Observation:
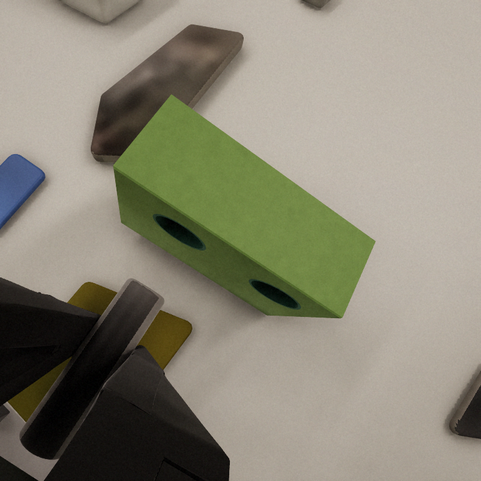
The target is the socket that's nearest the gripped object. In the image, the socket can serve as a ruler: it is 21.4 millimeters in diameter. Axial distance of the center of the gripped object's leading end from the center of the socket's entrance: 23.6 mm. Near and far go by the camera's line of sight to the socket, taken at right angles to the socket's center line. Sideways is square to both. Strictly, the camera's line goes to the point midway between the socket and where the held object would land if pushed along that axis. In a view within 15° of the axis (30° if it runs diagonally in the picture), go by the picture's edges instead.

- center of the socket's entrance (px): [179, 232]
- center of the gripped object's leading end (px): [148, 287]
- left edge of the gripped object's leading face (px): [129, 276]
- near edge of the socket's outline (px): [183, 226]
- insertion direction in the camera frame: [0.48, -0.81, 0.32]
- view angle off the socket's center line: 76°
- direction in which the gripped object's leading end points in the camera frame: [0.50, -0.82, 0.29]
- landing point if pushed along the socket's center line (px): [182, 236]
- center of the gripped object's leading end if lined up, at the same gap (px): [144, 285]
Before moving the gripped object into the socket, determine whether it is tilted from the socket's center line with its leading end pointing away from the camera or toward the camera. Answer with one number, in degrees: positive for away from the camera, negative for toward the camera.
-2
